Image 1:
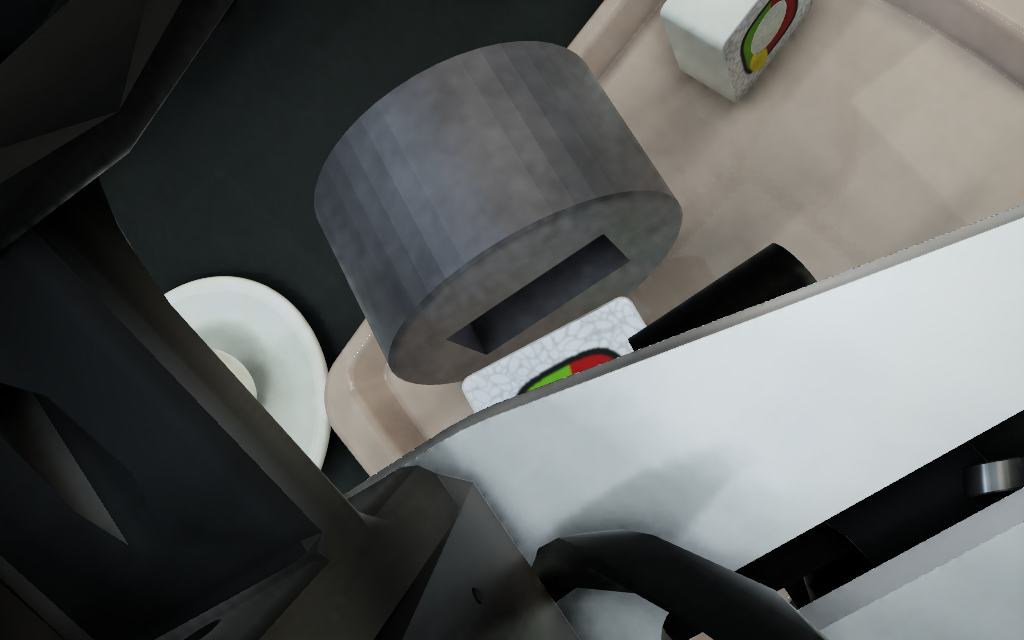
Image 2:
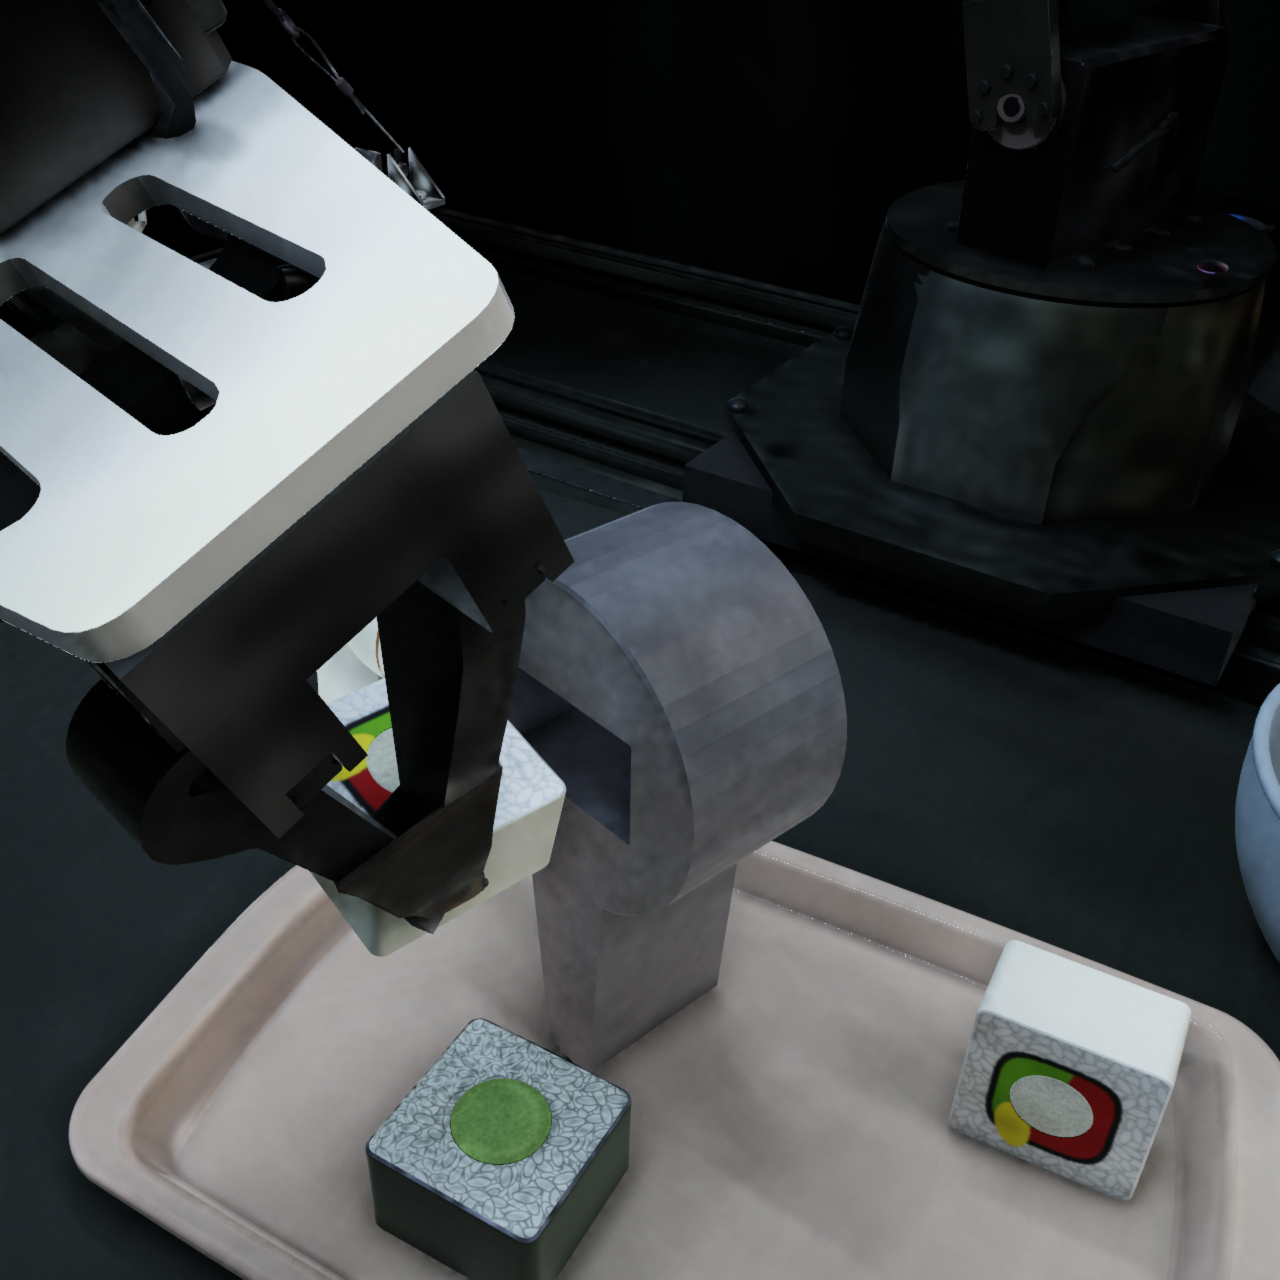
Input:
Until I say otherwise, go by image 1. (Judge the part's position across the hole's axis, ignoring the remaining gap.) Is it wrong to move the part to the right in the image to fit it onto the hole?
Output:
No

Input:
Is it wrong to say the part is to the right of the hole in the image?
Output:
Yes

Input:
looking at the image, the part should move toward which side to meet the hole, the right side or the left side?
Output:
the right side
